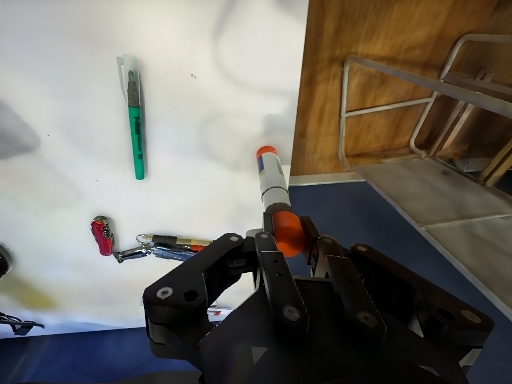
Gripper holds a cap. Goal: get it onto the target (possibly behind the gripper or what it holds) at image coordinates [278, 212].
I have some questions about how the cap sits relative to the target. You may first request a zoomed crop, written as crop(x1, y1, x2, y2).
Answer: crop(230, 180, 330, 280)
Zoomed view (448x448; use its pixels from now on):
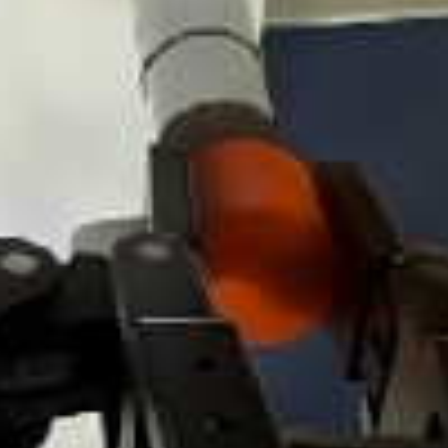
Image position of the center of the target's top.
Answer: [216, 143]
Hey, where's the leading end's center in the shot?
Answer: [241, 204]
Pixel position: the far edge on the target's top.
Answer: [225, 182]
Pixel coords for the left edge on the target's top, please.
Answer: [156, 155]
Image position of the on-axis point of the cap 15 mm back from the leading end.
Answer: [250, 246]
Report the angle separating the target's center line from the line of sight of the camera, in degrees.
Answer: 48
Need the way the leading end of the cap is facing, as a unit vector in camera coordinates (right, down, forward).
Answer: [0.02, -0.33, 0.94]
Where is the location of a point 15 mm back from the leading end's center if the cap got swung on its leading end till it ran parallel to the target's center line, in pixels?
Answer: [255, 270]
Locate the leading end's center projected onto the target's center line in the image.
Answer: [225, 186]
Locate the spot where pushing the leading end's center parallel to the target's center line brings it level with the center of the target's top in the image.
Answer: [232, 161]
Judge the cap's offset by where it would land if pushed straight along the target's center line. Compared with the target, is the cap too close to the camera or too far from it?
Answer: Too far
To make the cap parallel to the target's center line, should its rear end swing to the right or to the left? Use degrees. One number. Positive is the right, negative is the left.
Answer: 0
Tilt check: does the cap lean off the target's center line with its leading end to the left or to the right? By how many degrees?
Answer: 0°
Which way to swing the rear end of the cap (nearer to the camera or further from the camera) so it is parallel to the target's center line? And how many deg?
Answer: 22° further
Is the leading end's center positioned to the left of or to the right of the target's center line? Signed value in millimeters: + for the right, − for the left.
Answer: +2.3
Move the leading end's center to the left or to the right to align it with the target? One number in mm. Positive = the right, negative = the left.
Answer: -2.3
